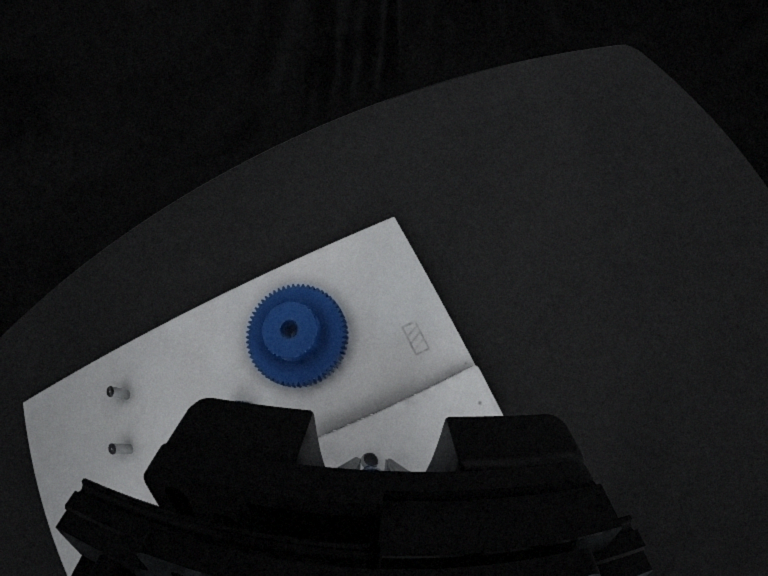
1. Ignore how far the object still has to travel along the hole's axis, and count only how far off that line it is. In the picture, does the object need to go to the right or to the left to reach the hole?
It needs to go to the left.
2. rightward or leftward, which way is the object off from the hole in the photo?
rightward
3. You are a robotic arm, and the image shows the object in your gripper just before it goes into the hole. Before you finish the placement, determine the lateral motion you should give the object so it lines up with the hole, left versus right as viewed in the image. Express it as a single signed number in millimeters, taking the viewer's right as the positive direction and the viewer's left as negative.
-1.4 mm
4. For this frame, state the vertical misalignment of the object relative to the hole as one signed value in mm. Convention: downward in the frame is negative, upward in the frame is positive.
-4.9 mm
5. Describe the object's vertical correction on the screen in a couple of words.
Move it up
